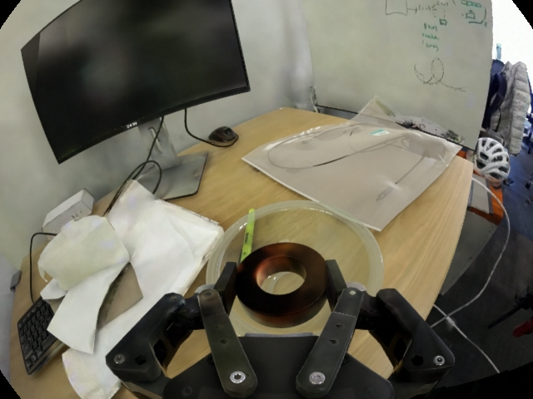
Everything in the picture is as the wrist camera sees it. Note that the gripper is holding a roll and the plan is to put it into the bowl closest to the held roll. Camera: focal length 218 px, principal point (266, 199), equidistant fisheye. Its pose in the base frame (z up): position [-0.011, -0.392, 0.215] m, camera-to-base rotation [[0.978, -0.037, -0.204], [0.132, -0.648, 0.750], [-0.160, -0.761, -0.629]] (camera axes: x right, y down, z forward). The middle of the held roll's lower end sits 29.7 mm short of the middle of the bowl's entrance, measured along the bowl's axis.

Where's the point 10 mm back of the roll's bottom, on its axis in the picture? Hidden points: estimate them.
(282, 281)
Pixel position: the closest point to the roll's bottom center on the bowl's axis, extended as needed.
(292, 240)
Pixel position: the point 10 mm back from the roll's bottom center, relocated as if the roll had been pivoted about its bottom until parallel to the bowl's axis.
(282, 283)
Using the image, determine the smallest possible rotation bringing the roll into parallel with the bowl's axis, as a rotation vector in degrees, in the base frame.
[9, 1, 0]
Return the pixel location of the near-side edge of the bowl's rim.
(307, 337)
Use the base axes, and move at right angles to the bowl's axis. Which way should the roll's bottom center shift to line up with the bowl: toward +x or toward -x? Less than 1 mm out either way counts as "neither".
+x
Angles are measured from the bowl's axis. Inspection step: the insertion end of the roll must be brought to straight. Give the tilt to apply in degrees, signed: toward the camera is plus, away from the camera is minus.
-9°
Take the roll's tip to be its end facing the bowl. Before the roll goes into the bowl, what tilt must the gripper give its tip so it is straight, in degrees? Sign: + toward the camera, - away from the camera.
-9°
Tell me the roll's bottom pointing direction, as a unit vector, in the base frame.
[0.02, -0.16, -0.99]
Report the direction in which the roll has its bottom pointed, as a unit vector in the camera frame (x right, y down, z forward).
[0.15, 0.85, 0.50]
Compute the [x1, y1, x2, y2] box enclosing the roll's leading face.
[239, 258, 328, 328]
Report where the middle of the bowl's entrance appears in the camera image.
(294, 259)
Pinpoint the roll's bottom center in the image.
(283, 289)
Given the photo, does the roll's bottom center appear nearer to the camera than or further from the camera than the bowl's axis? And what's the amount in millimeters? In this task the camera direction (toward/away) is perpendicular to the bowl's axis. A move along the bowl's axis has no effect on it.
45.3 mm nearer
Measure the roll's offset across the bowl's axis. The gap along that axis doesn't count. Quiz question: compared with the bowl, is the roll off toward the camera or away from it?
Toward it
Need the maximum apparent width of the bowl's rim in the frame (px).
157
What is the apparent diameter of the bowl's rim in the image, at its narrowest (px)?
130
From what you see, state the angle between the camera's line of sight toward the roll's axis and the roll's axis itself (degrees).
36
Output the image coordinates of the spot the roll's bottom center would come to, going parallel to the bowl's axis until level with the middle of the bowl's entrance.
(286, 304)
